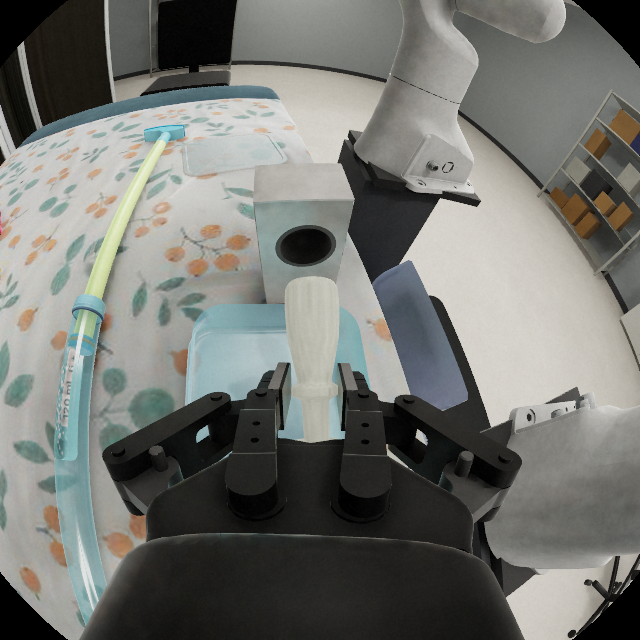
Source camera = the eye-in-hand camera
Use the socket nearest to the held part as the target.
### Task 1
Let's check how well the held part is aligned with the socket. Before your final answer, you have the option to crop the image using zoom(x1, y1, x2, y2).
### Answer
zoom(160, 160, 500, 500)
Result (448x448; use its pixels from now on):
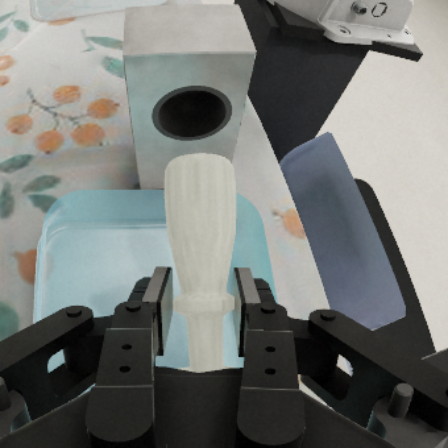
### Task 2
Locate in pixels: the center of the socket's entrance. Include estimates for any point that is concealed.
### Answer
[192, 115]
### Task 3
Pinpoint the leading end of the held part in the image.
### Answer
[199, 162]
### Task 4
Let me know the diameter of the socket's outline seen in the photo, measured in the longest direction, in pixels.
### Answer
68
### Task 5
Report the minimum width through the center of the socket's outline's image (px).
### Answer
46
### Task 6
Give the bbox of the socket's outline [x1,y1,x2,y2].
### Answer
[158, 90, 226, 136]
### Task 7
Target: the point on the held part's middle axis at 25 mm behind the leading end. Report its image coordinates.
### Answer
[201, 218]
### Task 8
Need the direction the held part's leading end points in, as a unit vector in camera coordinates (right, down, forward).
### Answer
[-0.04, -0.98, 0.18]
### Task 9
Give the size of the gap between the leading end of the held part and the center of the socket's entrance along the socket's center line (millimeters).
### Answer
29
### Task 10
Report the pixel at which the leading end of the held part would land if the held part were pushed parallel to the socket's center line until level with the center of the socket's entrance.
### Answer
[192, 115]
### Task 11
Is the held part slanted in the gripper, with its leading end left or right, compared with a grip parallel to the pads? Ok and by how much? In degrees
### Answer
3° left
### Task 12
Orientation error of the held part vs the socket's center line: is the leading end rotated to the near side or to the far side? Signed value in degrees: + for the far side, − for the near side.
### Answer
-17
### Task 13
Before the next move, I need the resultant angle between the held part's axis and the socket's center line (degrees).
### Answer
18
